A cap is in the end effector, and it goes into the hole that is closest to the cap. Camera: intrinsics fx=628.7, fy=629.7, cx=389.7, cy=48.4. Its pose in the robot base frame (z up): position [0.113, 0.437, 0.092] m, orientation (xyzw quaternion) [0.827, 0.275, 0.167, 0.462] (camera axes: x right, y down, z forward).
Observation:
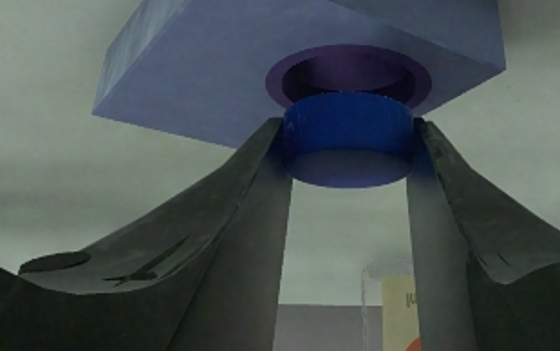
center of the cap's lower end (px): [349, 119]
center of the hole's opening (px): [349, 87]
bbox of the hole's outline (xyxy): [280, 53, 416, 116]
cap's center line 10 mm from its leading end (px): [348, 160]
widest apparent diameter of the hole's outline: 136 px
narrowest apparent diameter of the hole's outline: 63 px
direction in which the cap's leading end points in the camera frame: [-0.01, -0.87, 0.49]
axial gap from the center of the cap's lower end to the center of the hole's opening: 0.96 cm
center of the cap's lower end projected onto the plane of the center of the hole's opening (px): [349, 83]

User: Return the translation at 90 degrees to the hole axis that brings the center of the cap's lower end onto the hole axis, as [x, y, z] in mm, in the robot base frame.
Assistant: [1.2, -2.1, 0.0]

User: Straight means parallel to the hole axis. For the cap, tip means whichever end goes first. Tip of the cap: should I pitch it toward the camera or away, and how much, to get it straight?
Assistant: Away, 2°

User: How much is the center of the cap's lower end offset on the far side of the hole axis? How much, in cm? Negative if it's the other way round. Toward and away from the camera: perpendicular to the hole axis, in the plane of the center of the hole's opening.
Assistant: -0.24

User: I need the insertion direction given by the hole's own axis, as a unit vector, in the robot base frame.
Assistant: [0.00, 0.00, -1.00]

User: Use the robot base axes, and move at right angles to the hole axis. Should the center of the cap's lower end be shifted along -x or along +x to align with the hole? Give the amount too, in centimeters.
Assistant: +x, 0.12 cm

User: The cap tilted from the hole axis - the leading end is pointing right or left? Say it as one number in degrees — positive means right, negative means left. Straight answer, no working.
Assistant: 1
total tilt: 2°
